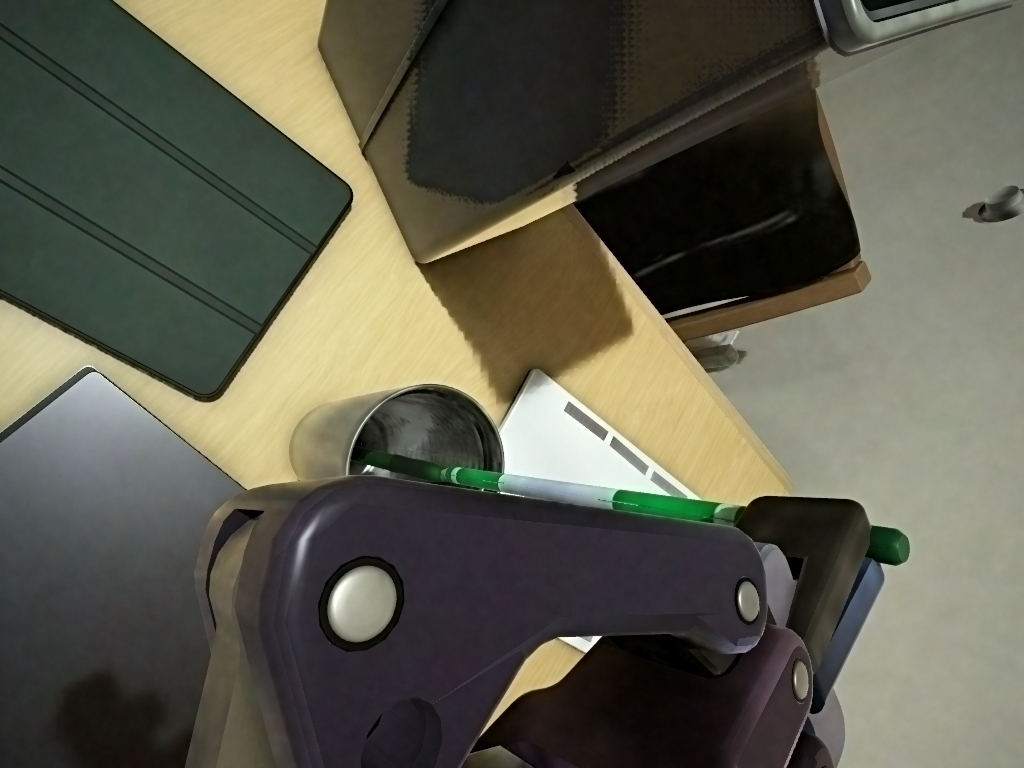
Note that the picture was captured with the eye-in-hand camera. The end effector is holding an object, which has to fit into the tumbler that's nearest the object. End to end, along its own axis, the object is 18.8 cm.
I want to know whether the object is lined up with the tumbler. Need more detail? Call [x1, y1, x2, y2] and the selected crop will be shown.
[170, 270, 530, 630]
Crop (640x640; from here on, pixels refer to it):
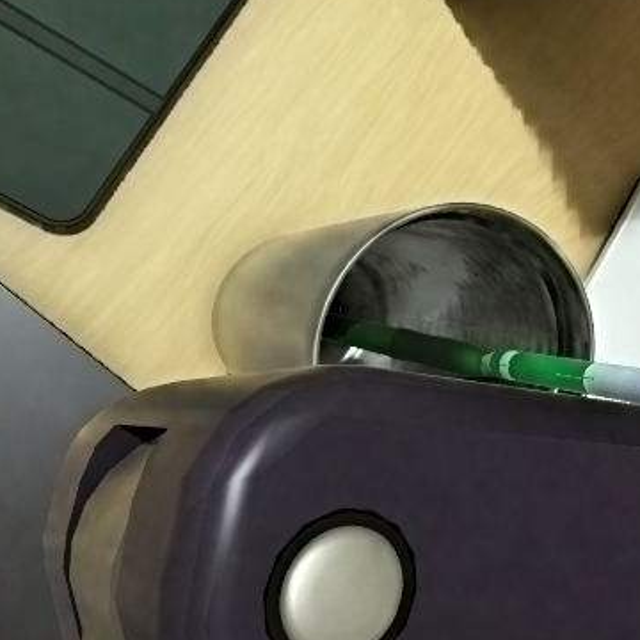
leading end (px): [481, 360]
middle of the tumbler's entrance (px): [464, 353]
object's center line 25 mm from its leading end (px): [526, 367]
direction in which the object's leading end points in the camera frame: [-0.55, 0.06, 0.83]
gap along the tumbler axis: 2.2 mm
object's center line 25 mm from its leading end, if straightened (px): [522, 370]
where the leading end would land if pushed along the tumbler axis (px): [477, 359]
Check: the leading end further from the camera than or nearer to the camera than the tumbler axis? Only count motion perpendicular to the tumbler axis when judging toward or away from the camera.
further
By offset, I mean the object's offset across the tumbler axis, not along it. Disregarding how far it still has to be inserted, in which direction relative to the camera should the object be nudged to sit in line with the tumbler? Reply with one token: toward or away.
toward
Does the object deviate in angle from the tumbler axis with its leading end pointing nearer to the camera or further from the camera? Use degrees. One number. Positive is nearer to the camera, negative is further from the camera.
2.4
